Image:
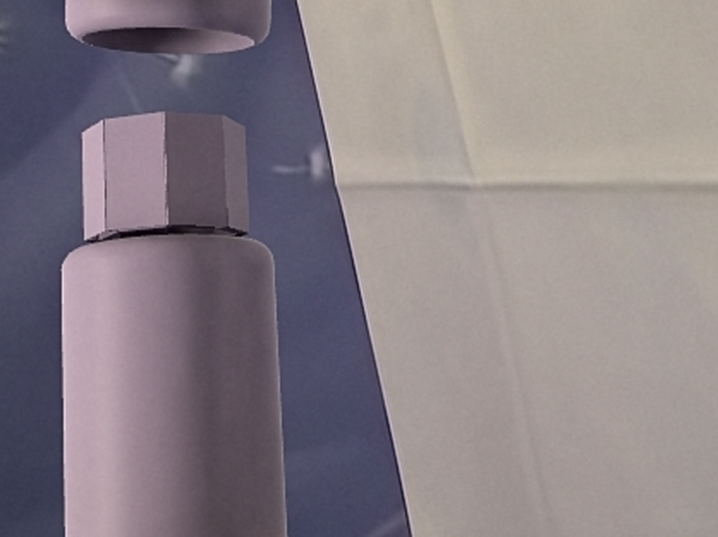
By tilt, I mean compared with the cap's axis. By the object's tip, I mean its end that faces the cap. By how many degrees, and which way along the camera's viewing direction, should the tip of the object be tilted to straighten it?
7° toward the camera

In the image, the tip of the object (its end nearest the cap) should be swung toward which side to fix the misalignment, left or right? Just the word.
right

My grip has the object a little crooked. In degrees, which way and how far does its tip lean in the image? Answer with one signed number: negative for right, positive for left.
3°
